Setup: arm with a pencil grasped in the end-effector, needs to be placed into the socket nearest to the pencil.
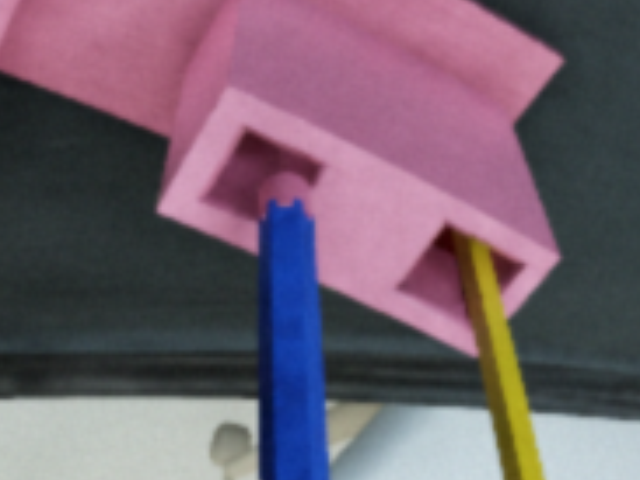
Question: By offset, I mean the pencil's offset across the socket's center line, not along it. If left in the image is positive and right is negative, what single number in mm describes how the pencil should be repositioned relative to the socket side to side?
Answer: +4.9 mm

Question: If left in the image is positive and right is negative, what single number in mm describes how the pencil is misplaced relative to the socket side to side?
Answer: -4.9 mm

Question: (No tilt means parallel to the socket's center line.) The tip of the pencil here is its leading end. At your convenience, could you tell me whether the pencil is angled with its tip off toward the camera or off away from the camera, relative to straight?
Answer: Toward

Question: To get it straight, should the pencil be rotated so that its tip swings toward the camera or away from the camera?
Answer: Away from the camera

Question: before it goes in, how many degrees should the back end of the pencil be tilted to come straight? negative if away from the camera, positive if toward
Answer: +6°
